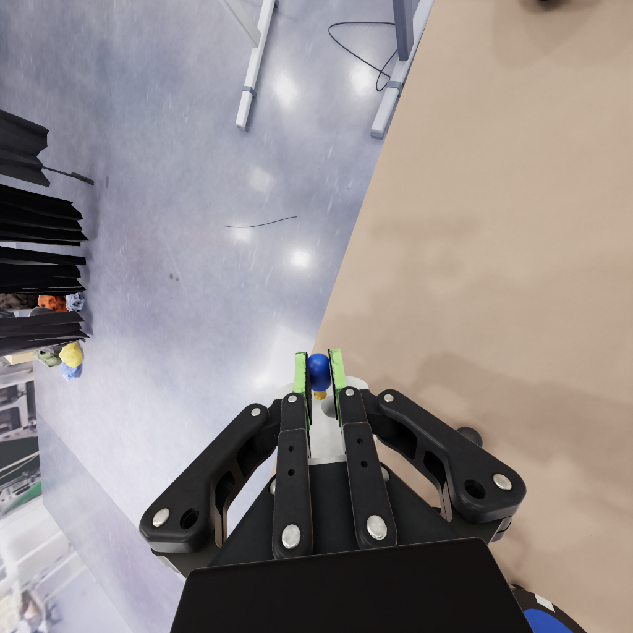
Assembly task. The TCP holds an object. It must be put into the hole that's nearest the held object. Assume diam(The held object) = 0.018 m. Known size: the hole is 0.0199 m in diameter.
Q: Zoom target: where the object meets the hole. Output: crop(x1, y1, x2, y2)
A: crop(270, 330, 380, 440)
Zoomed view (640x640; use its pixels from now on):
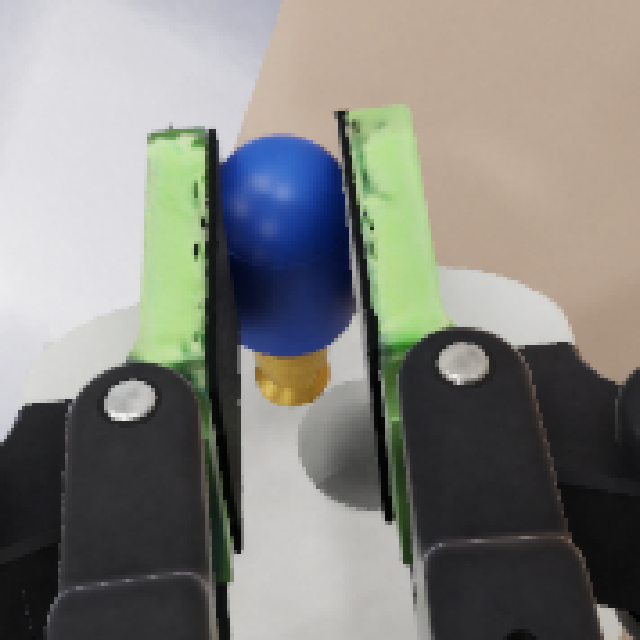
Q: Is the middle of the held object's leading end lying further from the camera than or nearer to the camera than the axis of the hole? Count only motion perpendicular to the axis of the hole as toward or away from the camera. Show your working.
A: Leading end at (293, 381), hole at (369, 441)
Gap along the axis ≈ 12.9 mm
Pushed straight in, it lands at (296, 434)
Its miss has a component of 8.4 px further from the camera
Scale that way ≈ 6.56 px/mm
Offset = 8.4 / 6.56 = 1.3 mm
So: further
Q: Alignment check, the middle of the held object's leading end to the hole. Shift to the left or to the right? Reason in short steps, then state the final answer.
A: Leading end at (293, 381), hole at (369, 441)
Gap along the axis ≈ 12.9 mm
Pushed straight in, it lands at (296, 434)
Its miss has a component of 73.0 px to the left
Scale that way ≈ 7.18 px/mm
Offset = 73.0 / 7.18 = 10.2 mm
So: right
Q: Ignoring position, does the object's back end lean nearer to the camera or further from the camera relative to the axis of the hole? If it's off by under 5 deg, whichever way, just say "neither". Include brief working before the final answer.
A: If it were straight, the object would be seen about 33° from end-on
It's seen about 34° from end-on
Its back end leans 34 - 33 = 1° further from the camera, so its leading end points nearer to the camera
So: neither
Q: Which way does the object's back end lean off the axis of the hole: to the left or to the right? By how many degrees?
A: 0 deg
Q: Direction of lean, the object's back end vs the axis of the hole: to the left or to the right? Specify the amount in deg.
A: 0 deg
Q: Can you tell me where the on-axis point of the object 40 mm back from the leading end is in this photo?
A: (278, 180)
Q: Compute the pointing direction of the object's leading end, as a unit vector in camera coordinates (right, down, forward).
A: [0.05, 0.79, 0.61]
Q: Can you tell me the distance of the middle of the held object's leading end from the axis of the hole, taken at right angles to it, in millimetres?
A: 10.3 mm
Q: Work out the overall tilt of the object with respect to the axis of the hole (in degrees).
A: 1 deg
